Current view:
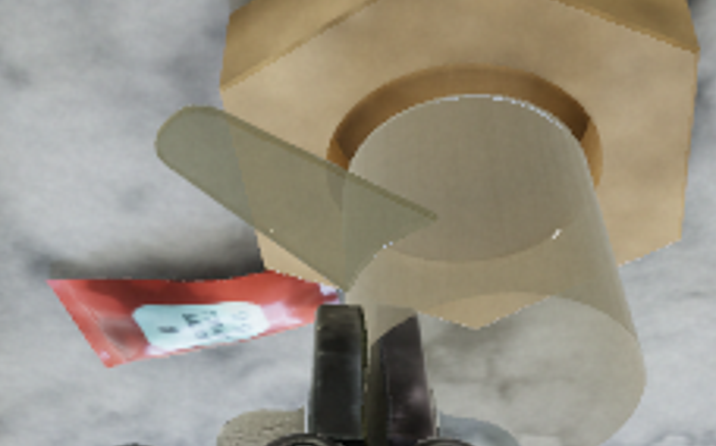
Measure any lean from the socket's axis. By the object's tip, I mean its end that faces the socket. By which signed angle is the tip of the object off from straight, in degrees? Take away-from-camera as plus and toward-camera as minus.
+2°

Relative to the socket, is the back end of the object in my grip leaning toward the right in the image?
Yes

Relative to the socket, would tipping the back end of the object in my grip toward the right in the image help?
No

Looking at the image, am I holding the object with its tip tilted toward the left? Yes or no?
Yes
